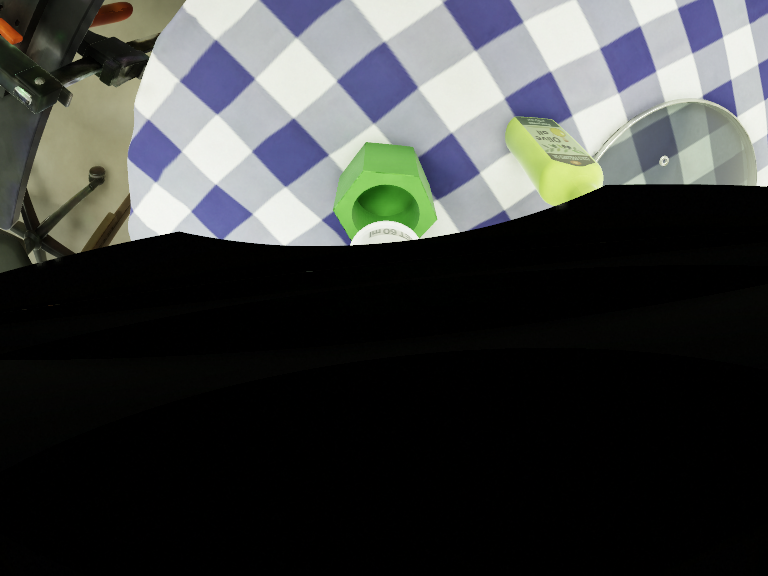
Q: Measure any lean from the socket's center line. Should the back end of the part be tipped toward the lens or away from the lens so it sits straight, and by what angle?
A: Away from the lens, 13°

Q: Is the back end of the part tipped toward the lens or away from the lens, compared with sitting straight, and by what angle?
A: Toward the lens, 13°

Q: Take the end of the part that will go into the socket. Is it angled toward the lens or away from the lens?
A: Away from the lens

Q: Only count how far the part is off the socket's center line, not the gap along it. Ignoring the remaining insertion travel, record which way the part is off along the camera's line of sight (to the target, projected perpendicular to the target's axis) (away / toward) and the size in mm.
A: Away, 4.8 mm

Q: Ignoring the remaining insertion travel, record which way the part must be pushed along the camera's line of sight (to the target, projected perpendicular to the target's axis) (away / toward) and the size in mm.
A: Toward, 4.8 mm
